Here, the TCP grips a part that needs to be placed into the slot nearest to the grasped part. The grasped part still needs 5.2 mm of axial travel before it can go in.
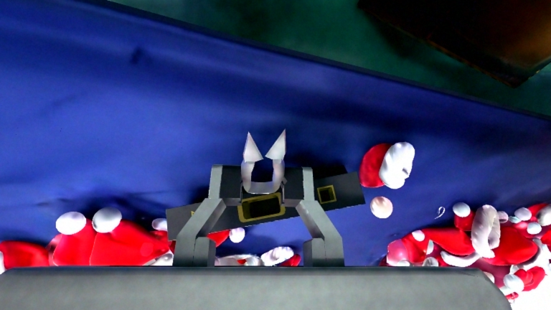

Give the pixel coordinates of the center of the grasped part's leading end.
(261, 188)
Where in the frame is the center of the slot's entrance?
(260, 207)
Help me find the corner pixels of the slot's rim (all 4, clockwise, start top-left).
(241, 201), (277, 194), (281, 212), (243, 219)
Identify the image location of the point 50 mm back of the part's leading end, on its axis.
(262, 170)
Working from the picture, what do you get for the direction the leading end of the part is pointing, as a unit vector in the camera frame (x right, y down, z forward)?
[-0.08, 0.31, 0.95]
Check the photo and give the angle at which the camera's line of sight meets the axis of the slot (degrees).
9.8 deg
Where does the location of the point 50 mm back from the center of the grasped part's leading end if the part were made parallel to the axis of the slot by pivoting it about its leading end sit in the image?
(243, 179)
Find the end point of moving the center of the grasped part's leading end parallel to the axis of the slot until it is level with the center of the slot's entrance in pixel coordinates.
(262, 188)
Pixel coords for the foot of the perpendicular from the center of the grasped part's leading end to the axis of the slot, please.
(259, 207)
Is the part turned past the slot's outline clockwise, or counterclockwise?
clockwise
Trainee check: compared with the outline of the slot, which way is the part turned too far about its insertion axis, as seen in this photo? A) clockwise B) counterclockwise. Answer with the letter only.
A
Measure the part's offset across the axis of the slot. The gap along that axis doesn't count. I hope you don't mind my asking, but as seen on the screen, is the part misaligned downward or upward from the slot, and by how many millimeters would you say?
Upward, 12.8 mm
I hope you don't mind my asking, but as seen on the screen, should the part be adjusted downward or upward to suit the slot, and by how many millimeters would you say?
Downward, 12.8 mm
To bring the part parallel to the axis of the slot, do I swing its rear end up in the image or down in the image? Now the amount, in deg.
Down, 5.0 deg
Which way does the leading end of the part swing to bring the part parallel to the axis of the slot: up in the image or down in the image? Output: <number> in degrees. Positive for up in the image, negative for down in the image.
5.0
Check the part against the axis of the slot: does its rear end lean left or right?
Right
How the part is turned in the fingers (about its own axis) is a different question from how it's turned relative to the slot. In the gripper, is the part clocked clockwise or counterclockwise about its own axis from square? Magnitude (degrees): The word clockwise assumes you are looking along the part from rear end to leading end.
Counterclockwise, 1.6 deg
